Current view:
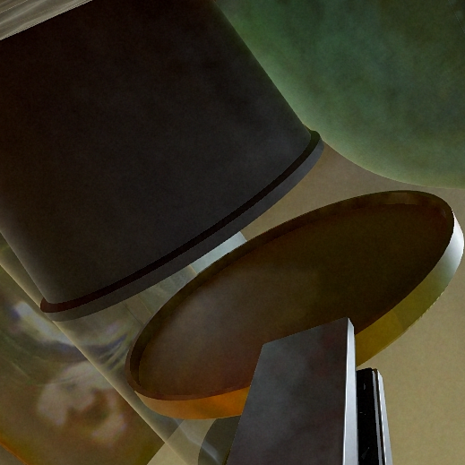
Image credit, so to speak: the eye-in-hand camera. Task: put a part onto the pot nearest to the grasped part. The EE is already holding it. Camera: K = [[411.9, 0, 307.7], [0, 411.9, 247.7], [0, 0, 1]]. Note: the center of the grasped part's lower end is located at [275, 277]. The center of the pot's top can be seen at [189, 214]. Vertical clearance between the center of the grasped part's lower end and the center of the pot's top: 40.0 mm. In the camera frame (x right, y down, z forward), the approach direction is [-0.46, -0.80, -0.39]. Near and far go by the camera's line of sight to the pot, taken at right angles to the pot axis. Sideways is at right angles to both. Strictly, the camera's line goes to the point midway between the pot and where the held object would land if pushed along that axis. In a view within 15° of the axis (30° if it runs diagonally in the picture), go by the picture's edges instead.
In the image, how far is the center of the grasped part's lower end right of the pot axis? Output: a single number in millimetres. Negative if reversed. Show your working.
Leading end at [275, 277], pot at [189, 214]
Gap along the axis ≈ 40.0 mm
Pushed straight on, it lands at [220, 191]
Its miss has a component of 38.4 px right
Scale that way ≈ 2.92 px/mm
Offset = 38.4 / 2.92 = 13.2 mm
Answer: 13.2
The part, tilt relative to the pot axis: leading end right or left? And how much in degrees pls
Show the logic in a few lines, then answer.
Leading end at [275, 277]
10 mm back along its center line: [287, 296]
If it were straight, that would be at [287, 296]
The difference has a component of 0.4 px left
At about 2.49 px/mm, that's 0.4 / 2.49 = 0.2 mm
Its back end leans asin(0.2 / 10) = 1° that way, so its leading end points right
Answer: Right, 1°
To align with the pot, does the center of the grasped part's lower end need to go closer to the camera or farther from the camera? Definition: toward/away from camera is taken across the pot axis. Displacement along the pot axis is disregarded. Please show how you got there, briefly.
Leading end at [275, 277], pot at [189, 214]
Gap along the axis ≈ 40.0 mm
Pushed straight on, it lands at [220, 191]
Its miss has a component of 4.0 px farther from the camera
Scale that way ≈ 0.52 px/mm
Offset = 4.0 / 0.52 = 7.7 mm
Answer: Closer
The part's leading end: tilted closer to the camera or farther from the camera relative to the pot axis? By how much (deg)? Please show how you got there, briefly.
Leading end at [275, 277]
10 mm back along its center line: [287, 296]
If it were straight, that would be at [287, 296]
The difference has a component of 0.0 px closer to the camera
At about 1.13 px/mm, that's 0.0 / 1.13 = 0.0 mm
Its back end leans asin(0.0 / 10) = 0° that way
Answer: 0°
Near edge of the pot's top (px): [205, 255]
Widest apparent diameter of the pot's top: 326 px
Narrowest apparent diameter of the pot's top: 63 px
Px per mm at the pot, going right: 3.0
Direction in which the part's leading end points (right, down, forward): [-0.45, -0.80, -0.38]
